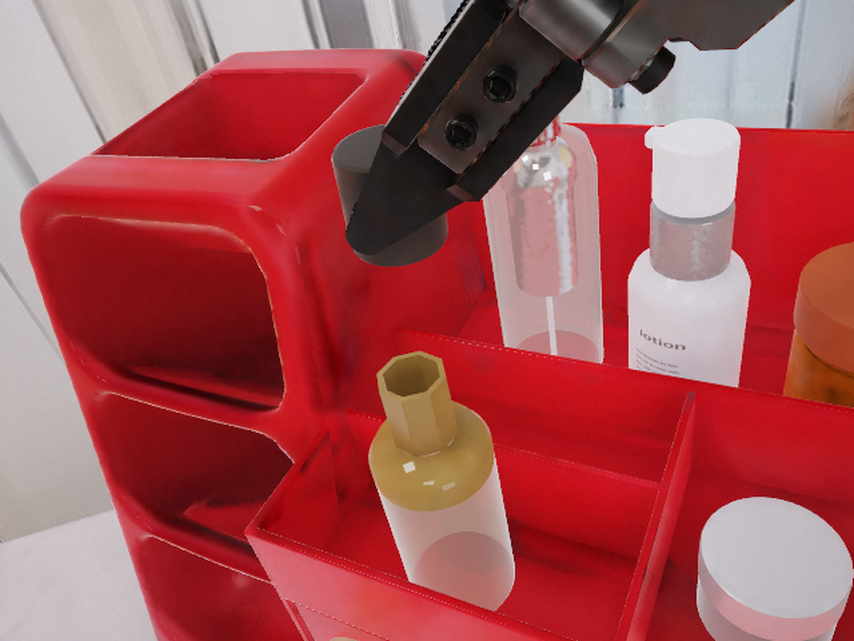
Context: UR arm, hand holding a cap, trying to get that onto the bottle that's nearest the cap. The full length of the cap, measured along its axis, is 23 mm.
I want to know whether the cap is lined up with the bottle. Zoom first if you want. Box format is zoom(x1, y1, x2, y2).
zoom(240, 140, 540, 440)
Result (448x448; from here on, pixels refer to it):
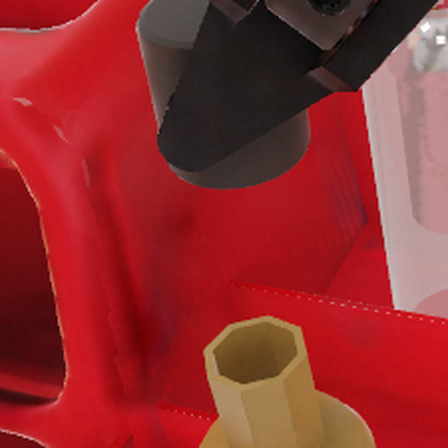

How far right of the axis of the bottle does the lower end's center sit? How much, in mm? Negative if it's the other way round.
5.1

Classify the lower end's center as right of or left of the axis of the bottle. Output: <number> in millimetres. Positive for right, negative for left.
5.1

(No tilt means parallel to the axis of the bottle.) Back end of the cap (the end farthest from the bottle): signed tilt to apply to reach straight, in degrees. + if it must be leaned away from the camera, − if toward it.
2°

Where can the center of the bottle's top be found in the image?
(255, 352)

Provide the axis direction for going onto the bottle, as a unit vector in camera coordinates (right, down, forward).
[0.18, 0.77, 0.61]

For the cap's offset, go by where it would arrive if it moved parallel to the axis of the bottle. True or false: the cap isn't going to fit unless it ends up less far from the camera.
True

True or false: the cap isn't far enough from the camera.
False

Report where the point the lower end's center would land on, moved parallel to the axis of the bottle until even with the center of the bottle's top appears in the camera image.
(277, 311)

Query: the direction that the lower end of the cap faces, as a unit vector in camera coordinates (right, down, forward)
[0.12, 0.76, 0.64]

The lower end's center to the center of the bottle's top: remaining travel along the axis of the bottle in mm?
32.5 mm

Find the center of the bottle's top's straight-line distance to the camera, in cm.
17.5 cm

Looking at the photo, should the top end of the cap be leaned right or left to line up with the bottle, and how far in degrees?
Left, 3°

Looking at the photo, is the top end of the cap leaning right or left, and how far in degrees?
Right, 3°

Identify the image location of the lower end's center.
(238, 148)

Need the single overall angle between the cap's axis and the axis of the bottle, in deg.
4
